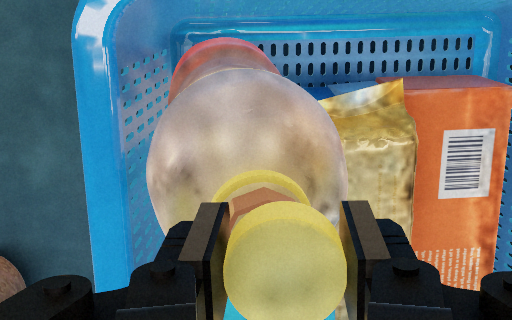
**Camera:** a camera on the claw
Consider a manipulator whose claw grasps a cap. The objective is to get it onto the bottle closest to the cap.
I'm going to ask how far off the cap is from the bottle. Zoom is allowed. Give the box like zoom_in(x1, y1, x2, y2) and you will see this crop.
zoom_in(180, 130, 370, 320)
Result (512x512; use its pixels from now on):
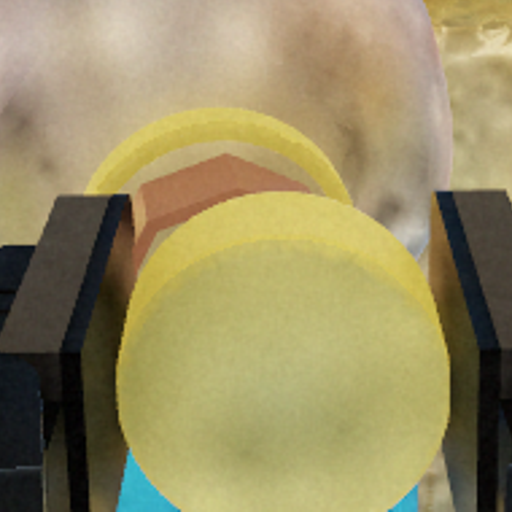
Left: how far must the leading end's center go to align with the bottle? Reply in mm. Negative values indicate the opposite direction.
4
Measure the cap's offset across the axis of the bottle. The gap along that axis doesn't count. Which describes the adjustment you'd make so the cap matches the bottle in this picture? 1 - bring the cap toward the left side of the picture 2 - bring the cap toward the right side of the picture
1
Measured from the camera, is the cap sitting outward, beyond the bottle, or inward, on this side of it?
Outward
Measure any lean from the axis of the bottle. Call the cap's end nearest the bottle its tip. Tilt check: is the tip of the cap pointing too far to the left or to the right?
right
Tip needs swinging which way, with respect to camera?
Toward the camera.
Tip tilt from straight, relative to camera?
4° away from the camera.
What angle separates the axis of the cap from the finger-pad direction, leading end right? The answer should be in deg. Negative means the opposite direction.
-1
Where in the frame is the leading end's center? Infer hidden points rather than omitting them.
[281, 333]
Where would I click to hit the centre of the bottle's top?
[230, 304]
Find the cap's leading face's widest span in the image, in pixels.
311 px
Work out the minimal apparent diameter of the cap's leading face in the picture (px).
285 px
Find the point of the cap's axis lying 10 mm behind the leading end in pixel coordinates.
[282, 380]
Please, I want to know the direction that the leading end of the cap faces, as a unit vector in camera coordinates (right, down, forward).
[0.03, -0.27, 0.96]
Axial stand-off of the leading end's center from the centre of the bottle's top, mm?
6 mm
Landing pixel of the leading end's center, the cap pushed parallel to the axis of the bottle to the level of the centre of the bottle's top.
[272, 307]
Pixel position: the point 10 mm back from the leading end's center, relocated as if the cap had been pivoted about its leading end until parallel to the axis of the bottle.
[297, 383]
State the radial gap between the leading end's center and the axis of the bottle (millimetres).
4 mm
